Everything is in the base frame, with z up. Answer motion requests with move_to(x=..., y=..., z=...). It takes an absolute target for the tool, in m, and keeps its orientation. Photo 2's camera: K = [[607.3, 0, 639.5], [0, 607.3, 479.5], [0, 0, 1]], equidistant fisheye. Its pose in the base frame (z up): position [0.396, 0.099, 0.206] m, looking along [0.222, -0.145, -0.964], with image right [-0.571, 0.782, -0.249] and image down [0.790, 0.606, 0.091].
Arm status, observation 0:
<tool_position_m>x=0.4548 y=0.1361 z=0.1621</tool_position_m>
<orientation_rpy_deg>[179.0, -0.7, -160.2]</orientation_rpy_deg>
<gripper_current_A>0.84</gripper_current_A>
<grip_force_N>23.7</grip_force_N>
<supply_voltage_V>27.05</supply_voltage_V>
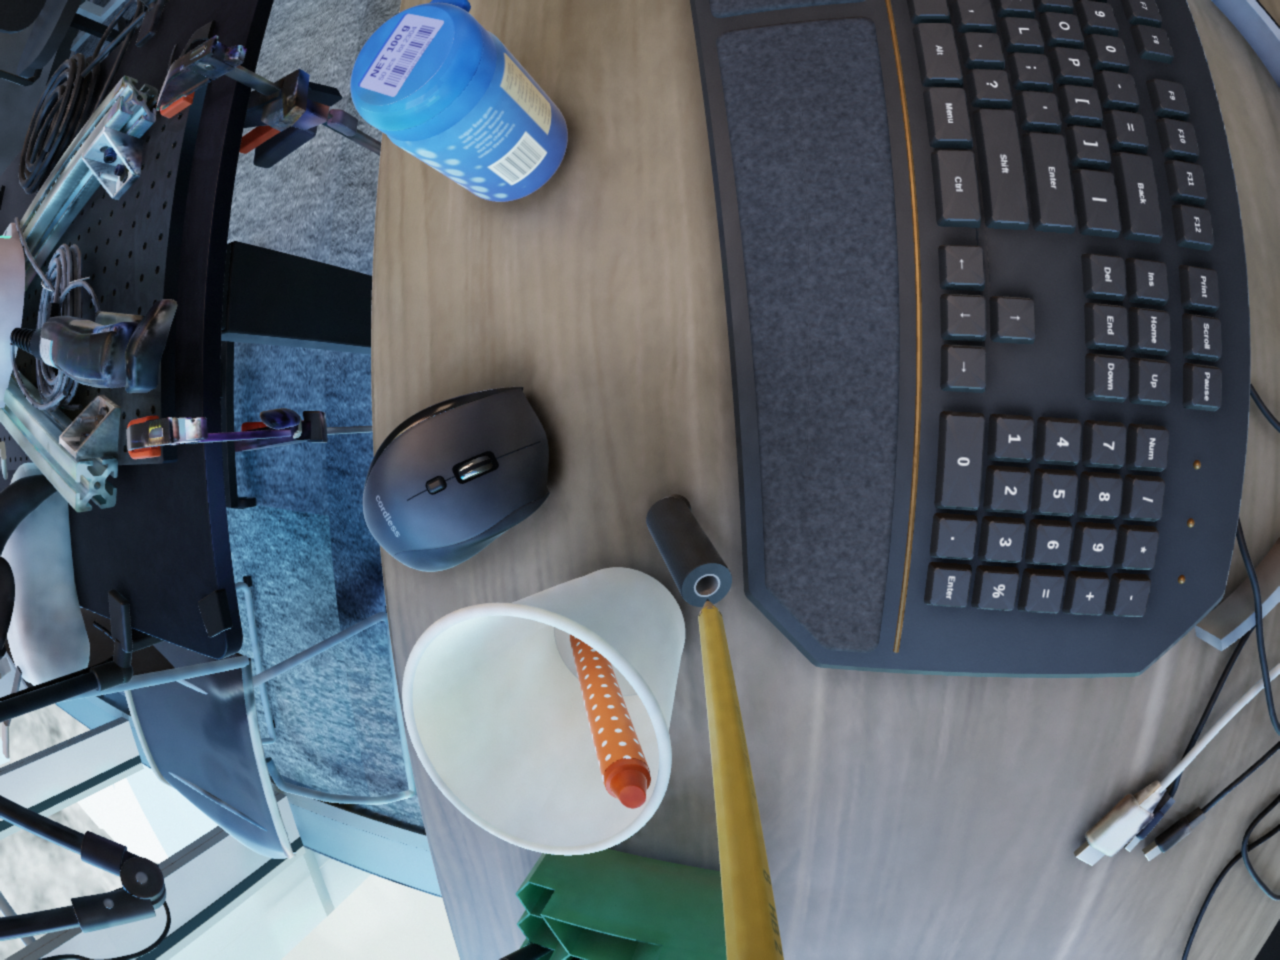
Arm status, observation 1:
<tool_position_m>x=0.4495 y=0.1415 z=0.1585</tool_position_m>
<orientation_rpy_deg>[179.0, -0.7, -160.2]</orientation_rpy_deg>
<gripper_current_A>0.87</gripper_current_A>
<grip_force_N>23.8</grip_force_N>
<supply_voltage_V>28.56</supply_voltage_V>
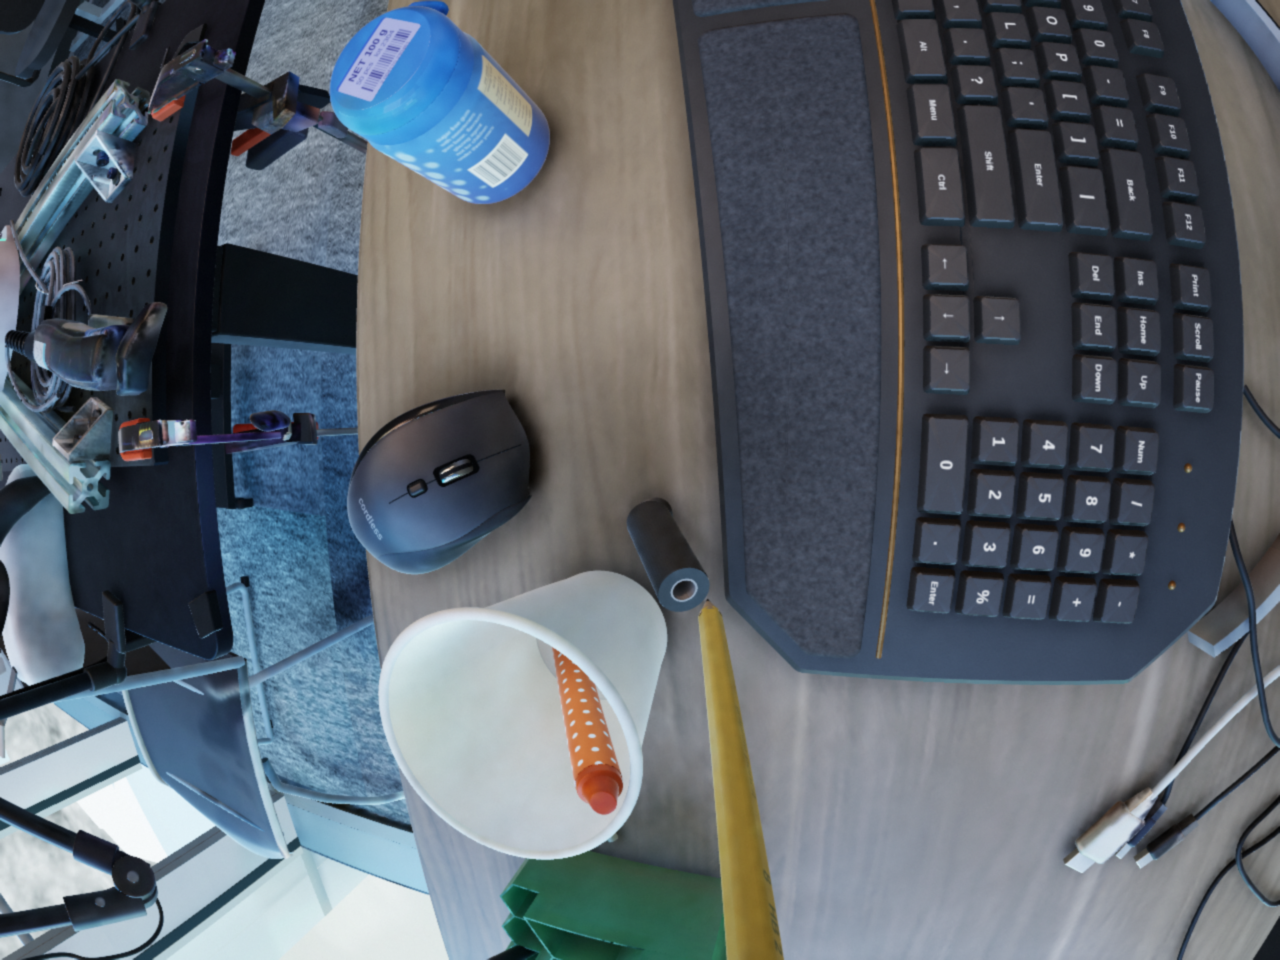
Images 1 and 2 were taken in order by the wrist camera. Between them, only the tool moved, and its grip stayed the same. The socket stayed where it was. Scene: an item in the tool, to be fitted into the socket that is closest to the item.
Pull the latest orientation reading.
[179.0, -0.7, -160.2]
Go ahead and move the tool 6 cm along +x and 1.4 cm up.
move_to(x=0.5095, y=0.1415, z=0.1725)
